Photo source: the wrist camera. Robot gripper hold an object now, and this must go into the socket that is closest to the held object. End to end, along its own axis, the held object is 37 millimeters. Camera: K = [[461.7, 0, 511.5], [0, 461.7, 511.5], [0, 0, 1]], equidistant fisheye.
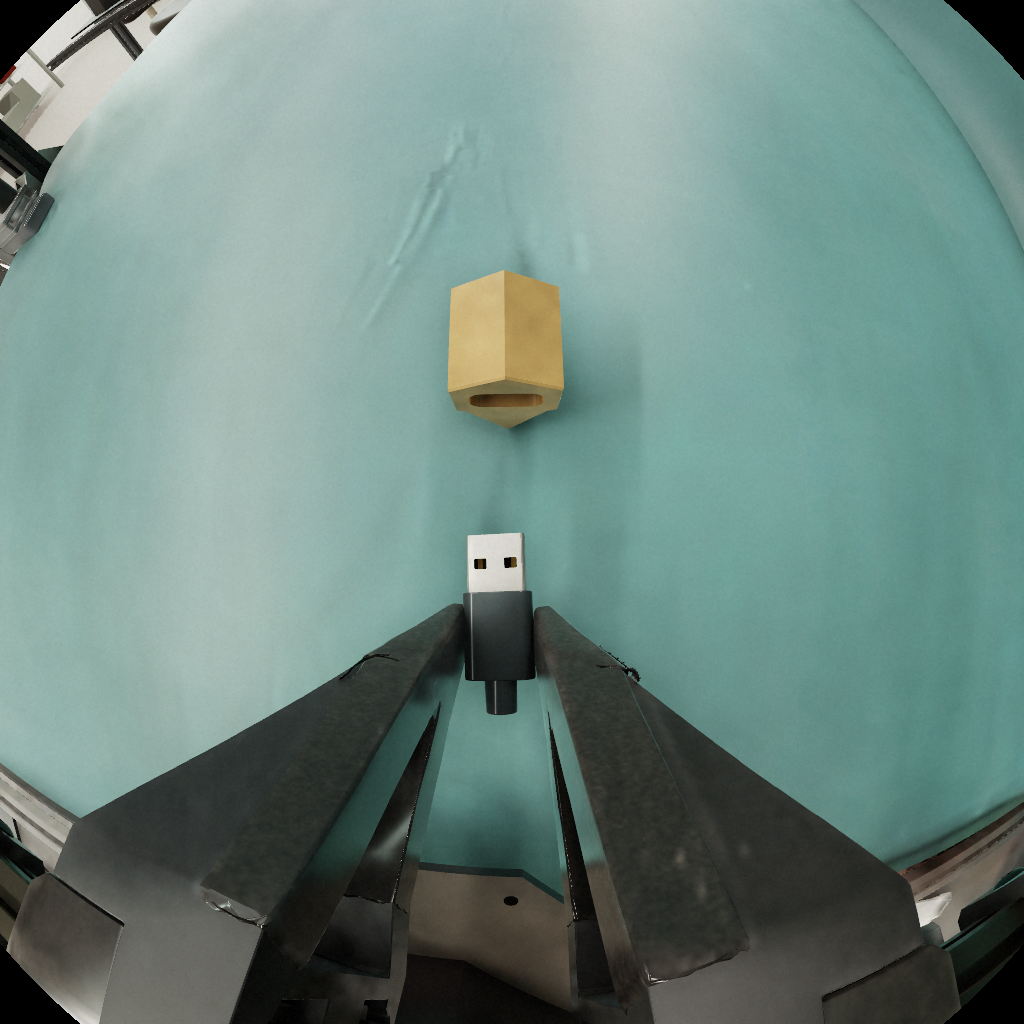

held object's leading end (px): x=495, y=536
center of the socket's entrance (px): x=506, y=400
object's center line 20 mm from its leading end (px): x=498, y=631
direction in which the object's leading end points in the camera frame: [-0.04, -0.97, 0.24]
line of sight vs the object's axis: 79°
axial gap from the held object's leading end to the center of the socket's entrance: 31 mm
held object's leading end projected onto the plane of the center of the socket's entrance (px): x=495, y=393
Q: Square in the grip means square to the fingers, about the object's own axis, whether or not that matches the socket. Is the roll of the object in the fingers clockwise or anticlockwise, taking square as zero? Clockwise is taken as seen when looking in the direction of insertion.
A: anticlockwise
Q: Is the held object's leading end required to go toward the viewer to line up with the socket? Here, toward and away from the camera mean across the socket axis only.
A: no
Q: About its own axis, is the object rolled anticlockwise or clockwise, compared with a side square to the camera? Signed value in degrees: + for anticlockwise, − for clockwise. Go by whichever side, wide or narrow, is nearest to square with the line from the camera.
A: 8
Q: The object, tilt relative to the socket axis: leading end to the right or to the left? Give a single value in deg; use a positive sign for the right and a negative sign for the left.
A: -1
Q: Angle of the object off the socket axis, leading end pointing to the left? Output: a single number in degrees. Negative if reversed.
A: 1
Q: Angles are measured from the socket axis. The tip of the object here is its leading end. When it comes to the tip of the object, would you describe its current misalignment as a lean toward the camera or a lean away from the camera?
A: Away
